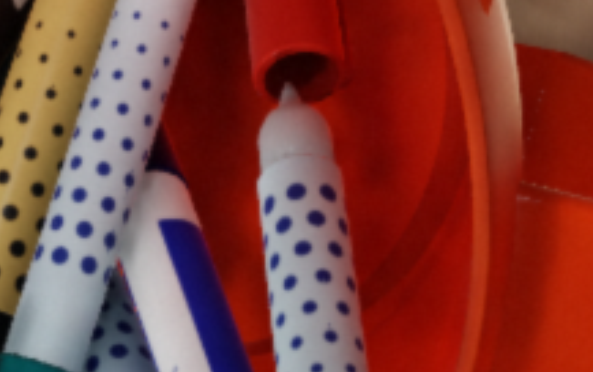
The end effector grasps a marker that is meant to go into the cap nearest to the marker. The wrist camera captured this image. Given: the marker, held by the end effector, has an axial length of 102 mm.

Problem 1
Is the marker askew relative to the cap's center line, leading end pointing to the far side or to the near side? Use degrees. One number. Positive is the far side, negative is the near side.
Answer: 0

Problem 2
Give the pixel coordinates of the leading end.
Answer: [288, 84]

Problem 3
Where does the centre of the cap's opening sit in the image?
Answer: [301, 78]

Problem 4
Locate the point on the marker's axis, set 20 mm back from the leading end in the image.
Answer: [303, 215]

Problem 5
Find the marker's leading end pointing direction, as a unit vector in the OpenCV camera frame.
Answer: [-0.05, -0.88, 0.48]

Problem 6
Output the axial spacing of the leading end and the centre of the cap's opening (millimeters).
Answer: 0.9

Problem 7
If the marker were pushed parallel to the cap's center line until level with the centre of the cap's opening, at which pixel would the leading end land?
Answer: [287, 78]

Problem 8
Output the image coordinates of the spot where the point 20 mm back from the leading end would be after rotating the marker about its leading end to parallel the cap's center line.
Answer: [303, 215]
